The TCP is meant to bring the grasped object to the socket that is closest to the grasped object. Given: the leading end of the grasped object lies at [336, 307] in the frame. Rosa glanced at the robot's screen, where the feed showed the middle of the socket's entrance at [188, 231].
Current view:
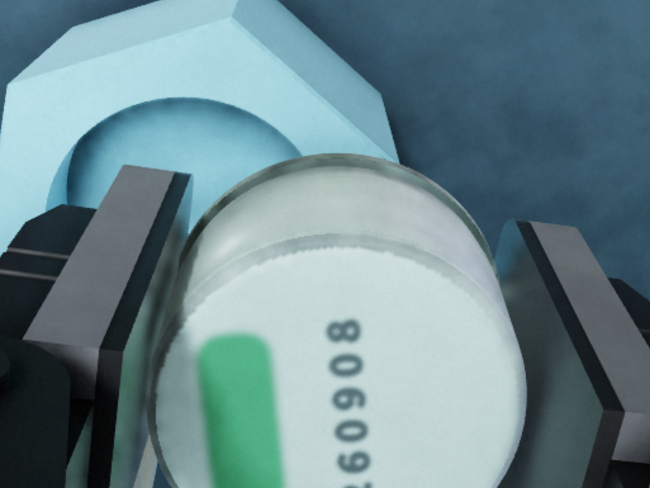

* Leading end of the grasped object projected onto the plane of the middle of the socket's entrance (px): [330, 212]
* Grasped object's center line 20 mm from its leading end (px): [338, 414]
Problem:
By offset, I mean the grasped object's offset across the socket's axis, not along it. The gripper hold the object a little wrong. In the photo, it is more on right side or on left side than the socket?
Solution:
Right side
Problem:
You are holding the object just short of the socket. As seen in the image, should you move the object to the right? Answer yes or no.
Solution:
No
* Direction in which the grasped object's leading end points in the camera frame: [-0.06, -0.29, 0.95]
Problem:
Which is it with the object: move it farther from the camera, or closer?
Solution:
Move it farther from the camera, 4.8 mm.
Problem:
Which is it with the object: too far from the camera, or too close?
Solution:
Too close to the camera, 4.8 mm.
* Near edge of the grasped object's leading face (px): [358, 152]
